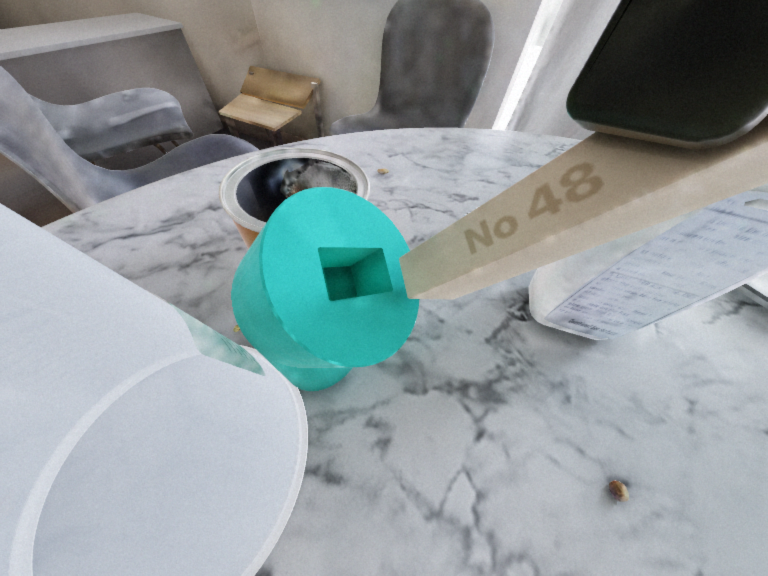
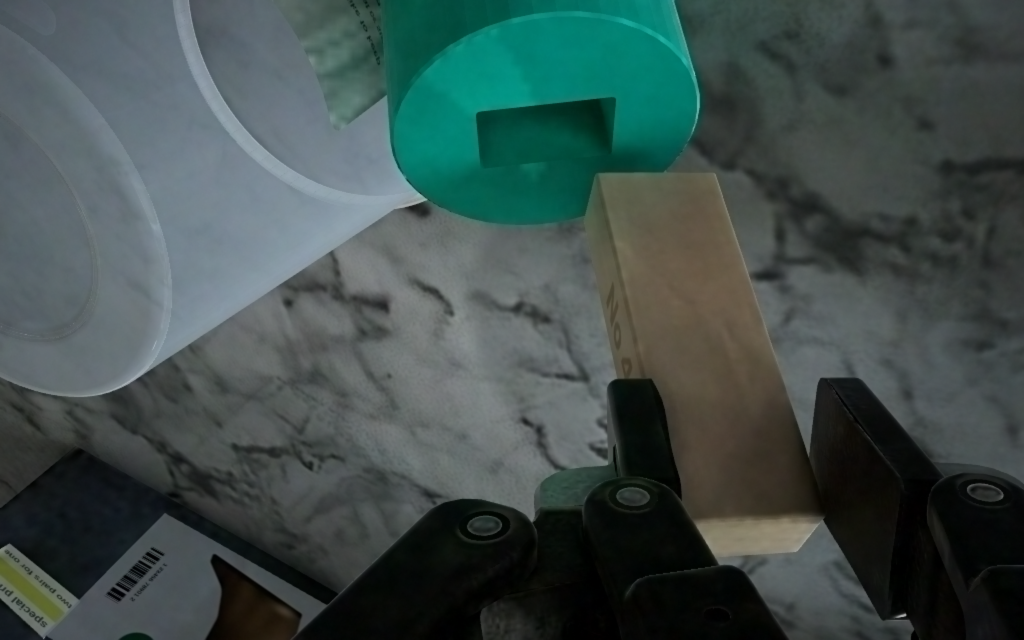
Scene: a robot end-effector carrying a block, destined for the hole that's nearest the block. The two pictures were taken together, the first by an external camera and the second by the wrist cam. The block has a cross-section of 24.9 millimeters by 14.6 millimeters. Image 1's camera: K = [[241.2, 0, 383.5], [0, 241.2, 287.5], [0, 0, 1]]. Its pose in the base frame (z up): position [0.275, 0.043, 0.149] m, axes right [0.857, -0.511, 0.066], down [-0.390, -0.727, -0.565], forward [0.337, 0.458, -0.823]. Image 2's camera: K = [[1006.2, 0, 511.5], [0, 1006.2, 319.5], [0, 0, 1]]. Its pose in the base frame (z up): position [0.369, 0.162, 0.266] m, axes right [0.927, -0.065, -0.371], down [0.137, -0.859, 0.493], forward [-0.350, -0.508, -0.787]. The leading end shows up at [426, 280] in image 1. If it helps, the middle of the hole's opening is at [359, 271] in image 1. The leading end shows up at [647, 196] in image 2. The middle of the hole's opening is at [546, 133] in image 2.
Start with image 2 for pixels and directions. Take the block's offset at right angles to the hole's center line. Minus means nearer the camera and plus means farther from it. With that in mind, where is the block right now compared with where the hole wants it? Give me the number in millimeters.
+11.5 mm
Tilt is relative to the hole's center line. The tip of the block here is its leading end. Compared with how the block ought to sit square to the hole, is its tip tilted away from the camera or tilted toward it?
Away from the camera
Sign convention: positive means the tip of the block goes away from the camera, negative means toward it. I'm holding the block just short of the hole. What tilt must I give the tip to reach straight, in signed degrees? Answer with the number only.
-5.5
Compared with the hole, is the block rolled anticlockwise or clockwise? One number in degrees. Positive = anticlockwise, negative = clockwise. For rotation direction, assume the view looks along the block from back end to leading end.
-8.8
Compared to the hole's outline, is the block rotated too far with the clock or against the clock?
with
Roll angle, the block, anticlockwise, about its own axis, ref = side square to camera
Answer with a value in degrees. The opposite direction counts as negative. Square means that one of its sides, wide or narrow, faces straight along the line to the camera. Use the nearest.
-22.7
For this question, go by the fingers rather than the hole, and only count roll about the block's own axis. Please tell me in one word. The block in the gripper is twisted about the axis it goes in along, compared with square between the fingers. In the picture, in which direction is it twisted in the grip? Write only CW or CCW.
CW
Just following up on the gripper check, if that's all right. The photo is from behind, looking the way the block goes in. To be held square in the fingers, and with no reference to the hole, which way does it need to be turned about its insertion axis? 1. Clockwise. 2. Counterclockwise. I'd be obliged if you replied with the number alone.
2
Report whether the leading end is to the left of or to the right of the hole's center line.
Right
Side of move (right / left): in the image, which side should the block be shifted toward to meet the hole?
Left
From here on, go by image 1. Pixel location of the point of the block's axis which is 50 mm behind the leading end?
[602, 195]
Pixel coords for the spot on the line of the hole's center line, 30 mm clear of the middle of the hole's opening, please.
[426, 236]
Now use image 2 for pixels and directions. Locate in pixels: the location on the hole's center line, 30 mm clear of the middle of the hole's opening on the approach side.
[567, 255]
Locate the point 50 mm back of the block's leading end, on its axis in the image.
[703, 403]
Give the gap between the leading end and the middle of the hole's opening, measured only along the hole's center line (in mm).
12.2 mm
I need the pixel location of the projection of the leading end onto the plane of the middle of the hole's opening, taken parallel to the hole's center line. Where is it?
[637, 150]
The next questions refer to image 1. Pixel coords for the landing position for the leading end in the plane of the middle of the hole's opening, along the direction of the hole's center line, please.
[403, 288]
